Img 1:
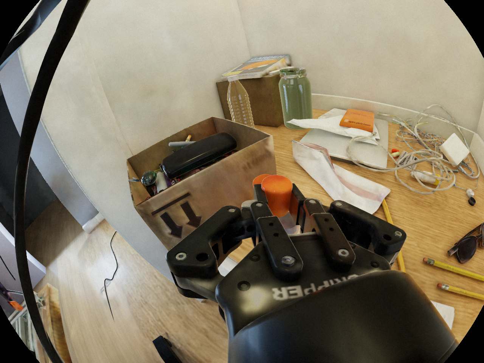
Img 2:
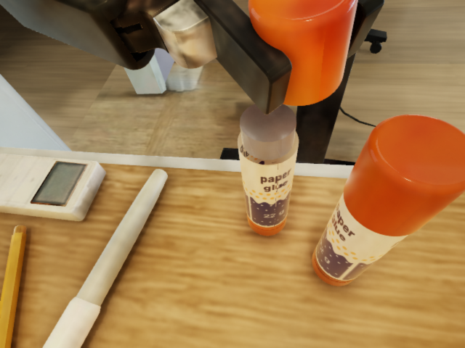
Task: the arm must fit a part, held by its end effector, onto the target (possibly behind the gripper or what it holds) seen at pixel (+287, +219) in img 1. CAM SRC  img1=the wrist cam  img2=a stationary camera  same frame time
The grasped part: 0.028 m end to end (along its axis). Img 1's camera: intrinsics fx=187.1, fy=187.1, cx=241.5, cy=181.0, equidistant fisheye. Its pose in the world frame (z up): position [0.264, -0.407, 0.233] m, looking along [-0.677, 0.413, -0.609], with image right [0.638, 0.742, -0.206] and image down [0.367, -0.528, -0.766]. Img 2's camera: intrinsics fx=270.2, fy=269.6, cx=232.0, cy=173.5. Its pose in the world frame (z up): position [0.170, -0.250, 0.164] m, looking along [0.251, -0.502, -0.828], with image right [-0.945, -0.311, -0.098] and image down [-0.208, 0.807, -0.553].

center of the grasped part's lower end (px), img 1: (274, 207)
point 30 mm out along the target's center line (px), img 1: (286, 198)
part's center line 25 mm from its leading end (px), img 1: (277, 185)
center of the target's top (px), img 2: (267, 120)
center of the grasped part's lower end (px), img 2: (300, 74)
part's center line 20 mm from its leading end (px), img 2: (300, 18)
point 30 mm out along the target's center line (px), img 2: (268, 45)
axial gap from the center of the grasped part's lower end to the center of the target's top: 17.2 mm
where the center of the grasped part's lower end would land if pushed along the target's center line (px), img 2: (295, 112)
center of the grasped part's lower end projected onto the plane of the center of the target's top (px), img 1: (276, 219)
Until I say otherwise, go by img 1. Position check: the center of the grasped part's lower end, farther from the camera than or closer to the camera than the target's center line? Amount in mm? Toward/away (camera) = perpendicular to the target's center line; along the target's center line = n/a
farther, 2.1 mm
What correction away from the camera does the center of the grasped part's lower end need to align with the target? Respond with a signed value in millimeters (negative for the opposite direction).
-2.1
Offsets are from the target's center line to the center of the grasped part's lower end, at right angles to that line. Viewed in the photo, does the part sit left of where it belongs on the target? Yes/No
Yes
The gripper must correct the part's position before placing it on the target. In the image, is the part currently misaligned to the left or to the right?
To the left
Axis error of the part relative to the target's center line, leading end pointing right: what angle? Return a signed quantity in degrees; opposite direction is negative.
-10
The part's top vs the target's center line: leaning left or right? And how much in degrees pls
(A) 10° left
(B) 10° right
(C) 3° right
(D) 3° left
B
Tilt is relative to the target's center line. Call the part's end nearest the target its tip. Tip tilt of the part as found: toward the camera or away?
As found, the tip is tilted 5° toward the camera.
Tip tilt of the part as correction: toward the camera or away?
As correction, the tip should be tilted 5° away from the camera.
